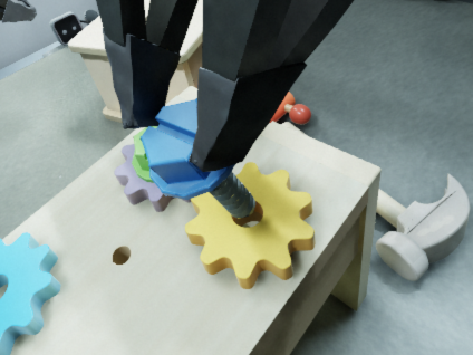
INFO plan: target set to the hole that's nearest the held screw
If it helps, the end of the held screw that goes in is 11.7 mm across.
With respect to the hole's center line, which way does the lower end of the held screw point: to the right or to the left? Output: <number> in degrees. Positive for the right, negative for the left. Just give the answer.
15

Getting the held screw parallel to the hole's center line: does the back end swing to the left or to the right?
right
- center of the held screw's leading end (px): (243, 205)
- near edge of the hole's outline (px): (251, 226)
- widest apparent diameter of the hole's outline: 32 px
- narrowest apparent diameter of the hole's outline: 28 px

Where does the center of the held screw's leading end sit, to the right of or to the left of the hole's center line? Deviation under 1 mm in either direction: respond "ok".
ok

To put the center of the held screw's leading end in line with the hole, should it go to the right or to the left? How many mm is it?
1 mm right
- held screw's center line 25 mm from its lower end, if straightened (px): (232, 167)

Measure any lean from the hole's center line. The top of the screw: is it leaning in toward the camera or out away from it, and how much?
In toward the camera, 5 degrees

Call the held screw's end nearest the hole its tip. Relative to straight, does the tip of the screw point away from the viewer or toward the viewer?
away
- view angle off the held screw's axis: 33°
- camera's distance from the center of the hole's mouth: 17.0 cm
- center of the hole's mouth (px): (247, 212)
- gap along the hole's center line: 5 mm

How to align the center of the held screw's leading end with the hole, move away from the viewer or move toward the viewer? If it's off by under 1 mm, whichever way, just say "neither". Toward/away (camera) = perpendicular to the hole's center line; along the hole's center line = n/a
neither
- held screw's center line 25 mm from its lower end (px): (217, 177)
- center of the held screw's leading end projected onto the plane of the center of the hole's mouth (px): (245, 212)
